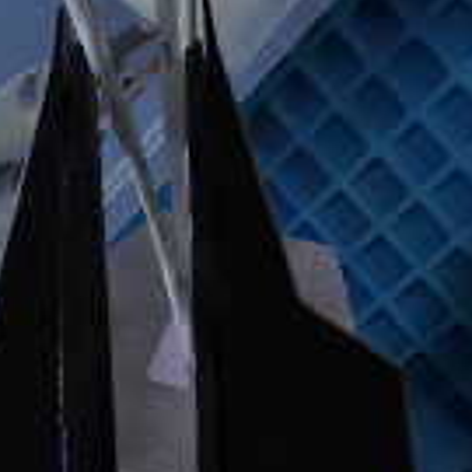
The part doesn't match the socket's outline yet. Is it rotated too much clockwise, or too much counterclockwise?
It's rotated too much counterclockwise.
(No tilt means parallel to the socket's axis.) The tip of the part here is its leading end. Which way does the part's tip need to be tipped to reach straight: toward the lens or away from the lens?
Toward the lens, by 3.7°.
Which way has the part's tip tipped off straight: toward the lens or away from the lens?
Away from the lens, by 3.7°.
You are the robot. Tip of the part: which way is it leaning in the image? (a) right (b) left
a
